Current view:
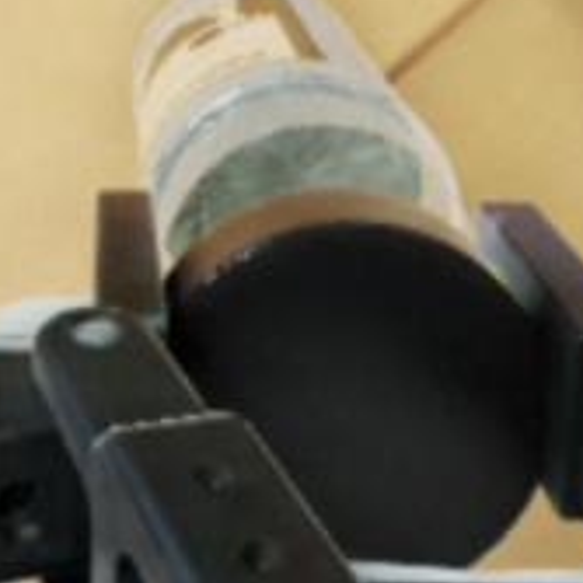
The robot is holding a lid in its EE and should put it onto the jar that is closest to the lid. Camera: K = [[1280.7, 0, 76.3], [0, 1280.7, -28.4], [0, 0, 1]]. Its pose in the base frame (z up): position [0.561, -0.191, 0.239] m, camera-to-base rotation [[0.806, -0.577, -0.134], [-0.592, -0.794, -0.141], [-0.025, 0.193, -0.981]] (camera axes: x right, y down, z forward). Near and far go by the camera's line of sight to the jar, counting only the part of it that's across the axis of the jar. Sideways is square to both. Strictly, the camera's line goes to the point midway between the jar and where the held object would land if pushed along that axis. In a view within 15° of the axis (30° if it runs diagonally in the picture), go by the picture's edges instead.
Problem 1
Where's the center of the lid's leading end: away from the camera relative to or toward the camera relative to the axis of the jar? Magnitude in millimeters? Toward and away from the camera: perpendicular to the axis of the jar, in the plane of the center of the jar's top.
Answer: away, 5.4 mm
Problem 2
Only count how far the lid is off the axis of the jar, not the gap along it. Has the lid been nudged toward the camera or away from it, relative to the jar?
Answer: Away from it
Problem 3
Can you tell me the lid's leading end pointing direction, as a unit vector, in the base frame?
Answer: [-0.02, -0.04, -1.00]
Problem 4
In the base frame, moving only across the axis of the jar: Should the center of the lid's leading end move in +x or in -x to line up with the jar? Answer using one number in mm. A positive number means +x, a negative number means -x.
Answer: 4.0
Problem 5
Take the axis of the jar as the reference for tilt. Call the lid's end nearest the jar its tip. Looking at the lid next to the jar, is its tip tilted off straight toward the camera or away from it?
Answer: Its tip is tilted off away from the camera.
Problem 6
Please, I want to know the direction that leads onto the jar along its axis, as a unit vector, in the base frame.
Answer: [0.00, 0.00, -1.00]
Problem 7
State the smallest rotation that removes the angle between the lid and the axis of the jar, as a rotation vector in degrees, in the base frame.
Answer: [2, -1, 0]
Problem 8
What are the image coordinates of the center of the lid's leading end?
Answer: [329, 368]
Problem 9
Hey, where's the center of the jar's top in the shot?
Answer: [302, 232]
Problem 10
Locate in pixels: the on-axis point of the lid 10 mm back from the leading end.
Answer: [344, 410]
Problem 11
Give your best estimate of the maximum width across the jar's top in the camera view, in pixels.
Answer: 321 px
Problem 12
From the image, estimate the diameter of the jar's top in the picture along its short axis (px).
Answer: 298 px
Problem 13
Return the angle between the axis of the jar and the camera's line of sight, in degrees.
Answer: 24.0°
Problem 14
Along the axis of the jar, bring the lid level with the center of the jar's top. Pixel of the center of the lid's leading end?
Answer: [296, 273]
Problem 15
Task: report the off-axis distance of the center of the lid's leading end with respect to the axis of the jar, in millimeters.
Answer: 6.0 mm
